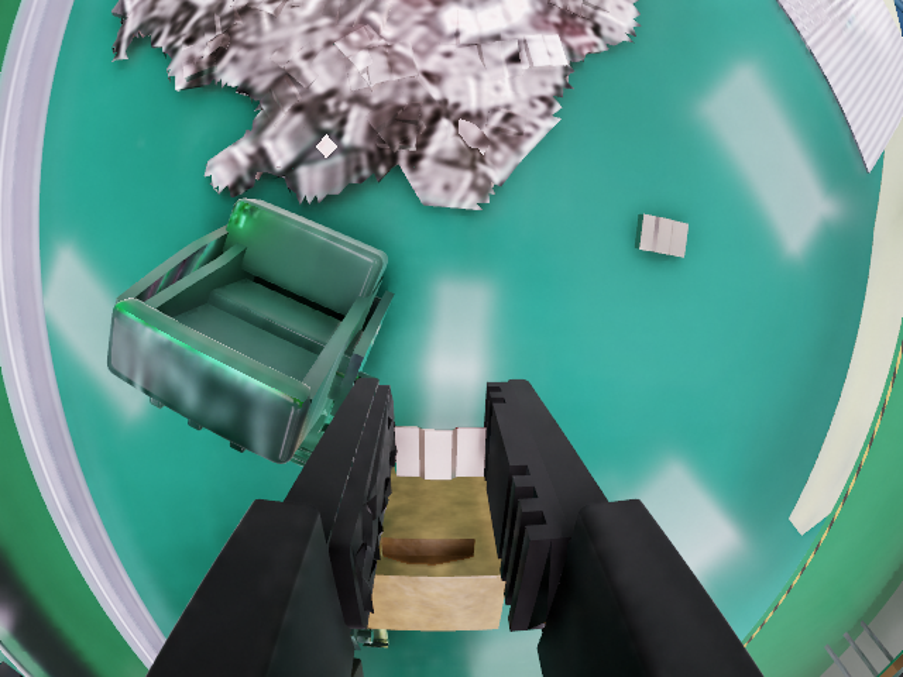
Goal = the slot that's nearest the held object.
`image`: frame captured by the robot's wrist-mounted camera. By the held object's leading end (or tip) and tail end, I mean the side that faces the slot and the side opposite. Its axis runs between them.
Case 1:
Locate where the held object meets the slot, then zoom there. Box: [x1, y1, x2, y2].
[250, 337, 590, 677]
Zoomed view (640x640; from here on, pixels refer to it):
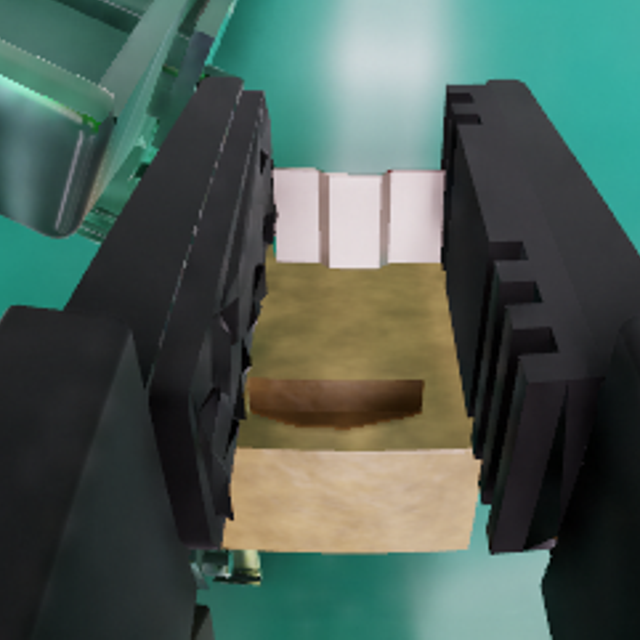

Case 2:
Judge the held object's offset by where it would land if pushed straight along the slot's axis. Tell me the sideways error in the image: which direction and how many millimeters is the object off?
Right, 3.0 mm

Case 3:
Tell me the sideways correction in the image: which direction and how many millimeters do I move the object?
Left, 3.0 mm

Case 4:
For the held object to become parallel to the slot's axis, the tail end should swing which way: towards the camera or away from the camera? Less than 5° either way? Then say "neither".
neither

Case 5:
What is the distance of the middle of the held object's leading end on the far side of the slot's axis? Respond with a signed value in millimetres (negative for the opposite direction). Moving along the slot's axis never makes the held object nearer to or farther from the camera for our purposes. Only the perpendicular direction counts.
-7.9

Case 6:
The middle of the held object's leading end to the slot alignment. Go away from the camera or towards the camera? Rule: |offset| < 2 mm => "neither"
away

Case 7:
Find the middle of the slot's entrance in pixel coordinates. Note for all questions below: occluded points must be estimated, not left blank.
[334, 403]

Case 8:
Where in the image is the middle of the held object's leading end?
[361, 259]

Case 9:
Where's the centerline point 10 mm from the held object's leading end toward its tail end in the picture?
[363, 169]

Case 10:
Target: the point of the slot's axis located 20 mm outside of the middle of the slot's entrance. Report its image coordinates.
[332, 280]

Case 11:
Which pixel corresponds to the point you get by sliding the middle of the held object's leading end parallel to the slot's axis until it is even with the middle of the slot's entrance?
[359, 449]
